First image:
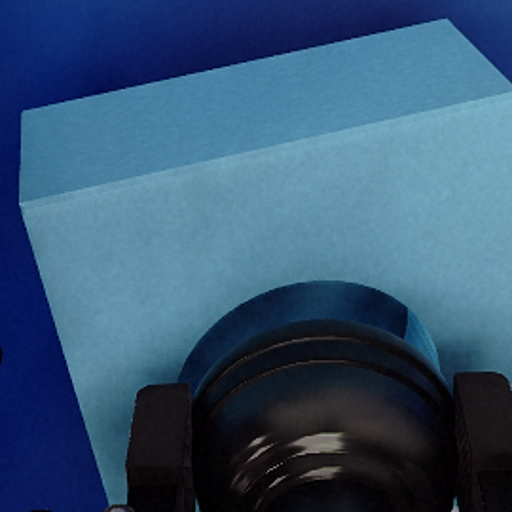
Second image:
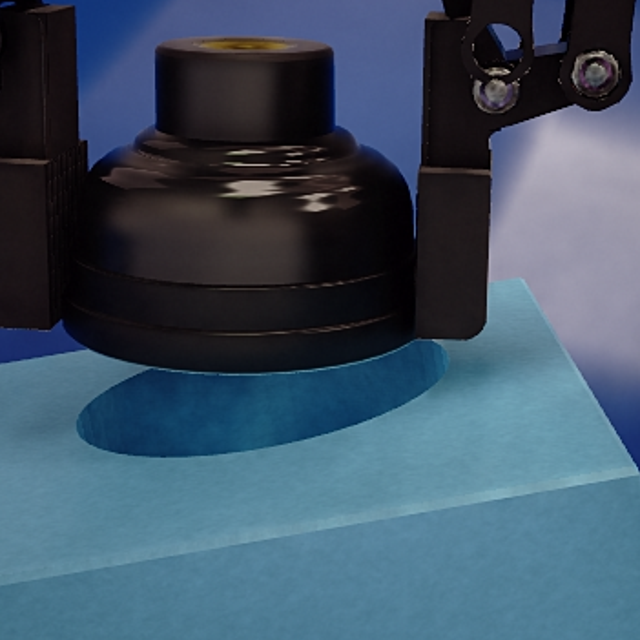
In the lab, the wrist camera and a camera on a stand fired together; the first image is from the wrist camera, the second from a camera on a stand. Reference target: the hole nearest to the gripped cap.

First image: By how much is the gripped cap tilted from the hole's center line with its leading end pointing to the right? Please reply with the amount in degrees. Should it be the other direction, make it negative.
10
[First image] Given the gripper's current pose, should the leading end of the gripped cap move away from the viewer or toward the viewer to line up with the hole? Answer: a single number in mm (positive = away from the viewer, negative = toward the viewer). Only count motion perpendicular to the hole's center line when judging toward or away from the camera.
-0.2
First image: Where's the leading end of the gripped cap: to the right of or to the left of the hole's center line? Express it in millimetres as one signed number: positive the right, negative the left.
0.3
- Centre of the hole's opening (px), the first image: [309, 397]
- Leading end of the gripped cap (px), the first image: [321, 429]
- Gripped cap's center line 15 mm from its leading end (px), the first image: [326, 497]
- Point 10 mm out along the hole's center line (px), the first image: [322, 437]
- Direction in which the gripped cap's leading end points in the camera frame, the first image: [-0.02, -0.45, 0.89]
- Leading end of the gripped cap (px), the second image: [249, 322]
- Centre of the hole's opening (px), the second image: [263, 386]
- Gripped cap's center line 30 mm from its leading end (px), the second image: [245, 56]
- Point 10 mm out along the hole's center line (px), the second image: [247, 304]
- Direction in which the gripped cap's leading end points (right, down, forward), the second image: [-0.03, 0.95, 0.30]
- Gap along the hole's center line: 7.8 mm
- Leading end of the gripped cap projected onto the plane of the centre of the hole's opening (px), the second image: [261, 386]
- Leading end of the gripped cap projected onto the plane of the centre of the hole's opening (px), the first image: [311, 398]
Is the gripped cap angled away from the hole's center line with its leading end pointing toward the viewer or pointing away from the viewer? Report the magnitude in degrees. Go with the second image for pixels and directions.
Away, 2 deg
